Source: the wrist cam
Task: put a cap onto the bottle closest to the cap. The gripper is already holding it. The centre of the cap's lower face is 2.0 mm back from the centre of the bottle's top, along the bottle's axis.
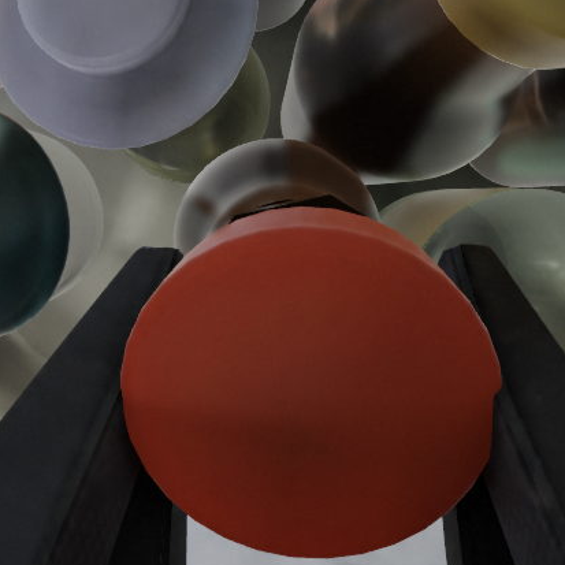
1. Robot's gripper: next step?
Tilt the cap's back end 4° right and 7° up in the image, pivoting on its leading end. Move the cap 3.2 mm up in the image. Then slide it straight on.
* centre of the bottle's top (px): (310, 319)
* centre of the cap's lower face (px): (311, 355)
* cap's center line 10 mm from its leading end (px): (313, 397)
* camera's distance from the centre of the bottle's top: 6.7 cm
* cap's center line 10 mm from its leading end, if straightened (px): (321, 383)
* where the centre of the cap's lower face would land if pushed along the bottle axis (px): (309, 350)
